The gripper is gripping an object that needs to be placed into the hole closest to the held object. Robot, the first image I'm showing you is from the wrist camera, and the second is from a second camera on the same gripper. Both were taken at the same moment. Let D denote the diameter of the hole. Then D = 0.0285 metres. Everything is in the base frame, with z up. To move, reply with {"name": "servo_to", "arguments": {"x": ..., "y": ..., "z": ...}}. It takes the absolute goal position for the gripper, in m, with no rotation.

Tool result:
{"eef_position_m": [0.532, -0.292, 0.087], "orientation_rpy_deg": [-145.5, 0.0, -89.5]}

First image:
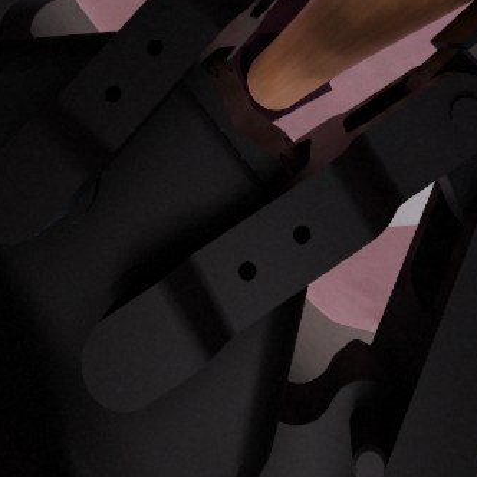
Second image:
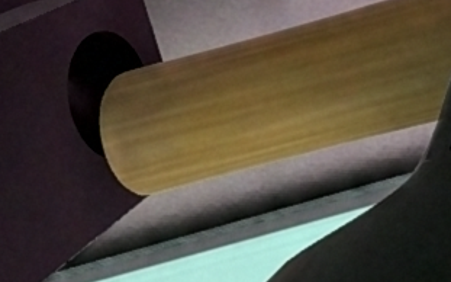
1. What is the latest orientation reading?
[-145.5, 0.0, -89.5]
